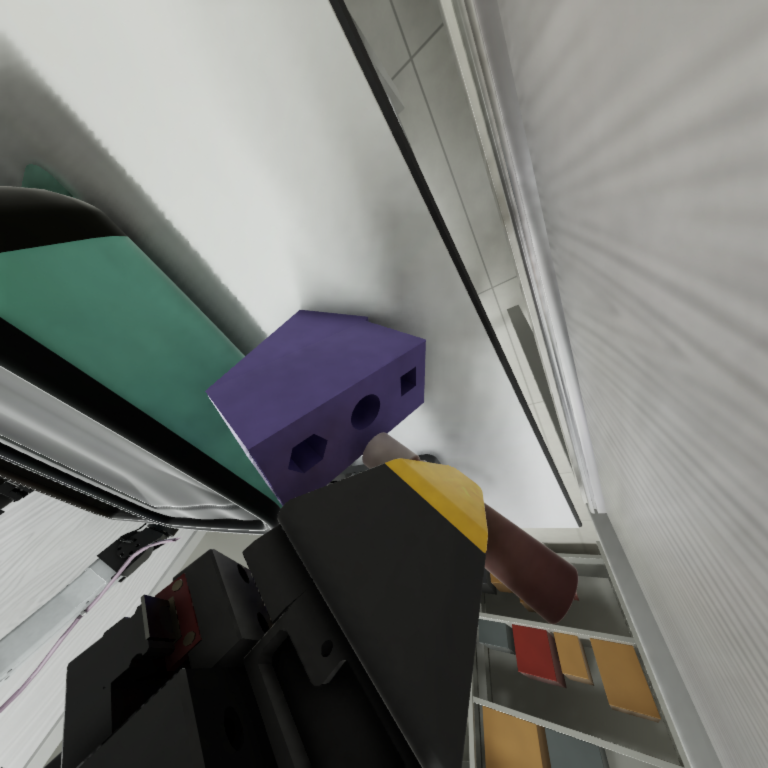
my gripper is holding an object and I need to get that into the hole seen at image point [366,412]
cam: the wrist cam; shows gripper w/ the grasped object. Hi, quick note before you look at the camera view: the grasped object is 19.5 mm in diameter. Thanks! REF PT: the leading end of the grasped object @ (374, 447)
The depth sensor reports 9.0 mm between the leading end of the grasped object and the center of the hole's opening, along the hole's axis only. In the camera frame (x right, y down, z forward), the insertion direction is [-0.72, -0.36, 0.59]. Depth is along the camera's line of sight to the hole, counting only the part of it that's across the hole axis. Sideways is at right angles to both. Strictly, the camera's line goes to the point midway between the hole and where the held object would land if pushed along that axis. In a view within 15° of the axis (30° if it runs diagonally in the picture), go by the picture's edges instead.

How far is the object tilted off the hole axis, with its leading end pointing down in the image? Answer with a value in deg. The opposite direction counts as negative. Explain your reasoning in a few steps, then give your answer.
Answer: Leading end at (374, 447)
50 mm back along its center line: (460, 514)
If it were straight, that would be at (460, 512)
The difference has a component of 2.7 px down in the image
At about 2.52 px/mm, that's 2.7 / 2.52 = 1.1 mm
Its back end leans asin(1.1 / 50) = 1° that way, so its leading end points up in the image
=> -1
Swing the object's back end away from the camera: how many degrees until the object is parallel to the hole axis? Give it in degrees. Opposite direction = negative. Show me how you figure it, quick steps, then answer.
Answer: If it were straight, the object would be seen about 60° from end-on
It's seen about 64° from end-on
Its back end leans 64 - 60 = 4° farther from the camera, so its leading end points closer to the camera
=> -4
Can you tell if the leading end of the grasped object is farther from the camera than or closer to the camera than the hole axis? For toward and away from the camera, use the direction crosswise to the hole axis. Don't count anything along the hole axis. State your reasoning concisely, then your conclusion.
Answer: Leading end at (374, 447), hole at (366, 412)
Gap along the axis ≈ 9.0 mm
Pushed straight in, it lands at (363, 439)
Its miss has a component of 12.9 px farther from the camera
Scale that way ≈ 1.08 px/mm
Offset = 12.9 / 1.08 = 11.9 mm
=> farther
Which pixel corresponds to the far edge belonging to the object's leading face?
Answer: (381, 451)
